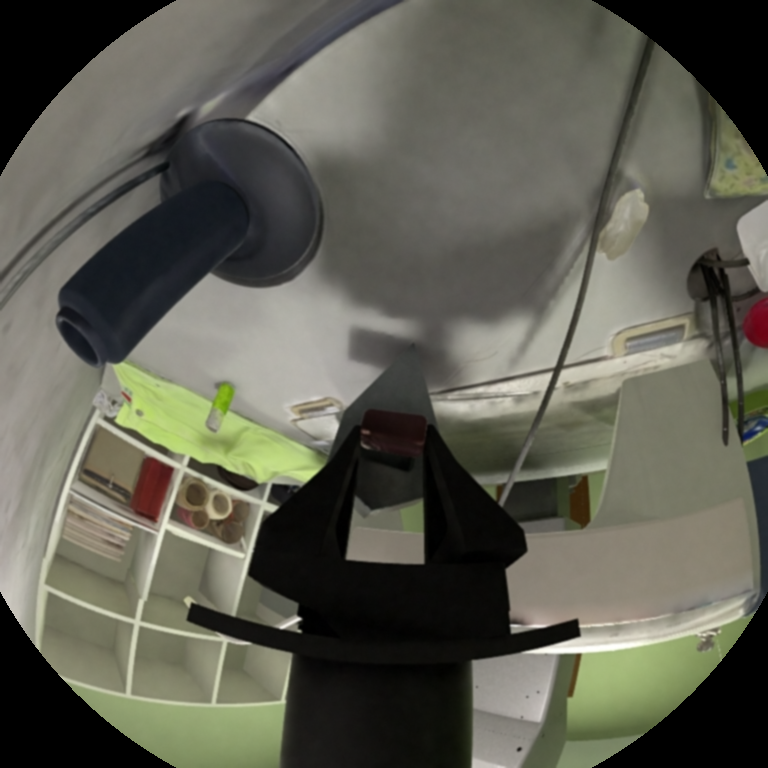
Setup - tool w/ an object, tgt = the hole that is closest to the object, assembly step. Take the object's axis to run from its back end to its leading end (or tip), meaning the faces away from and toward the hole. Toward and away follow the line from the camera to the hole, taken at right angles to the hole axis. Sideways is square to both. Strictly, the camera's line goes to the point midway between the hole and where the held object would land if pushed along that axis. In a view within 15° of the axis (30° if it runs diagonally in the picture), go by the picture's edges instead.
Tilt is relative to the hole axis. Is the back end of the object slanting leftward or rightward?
It slants leftward.
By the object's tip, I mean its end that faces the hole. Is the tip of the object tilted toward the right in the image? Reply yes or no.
yes
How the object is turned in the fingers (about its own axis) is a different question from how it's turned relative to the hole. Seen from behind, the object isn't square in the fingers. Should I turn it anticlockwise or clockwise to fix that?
anticlockwise
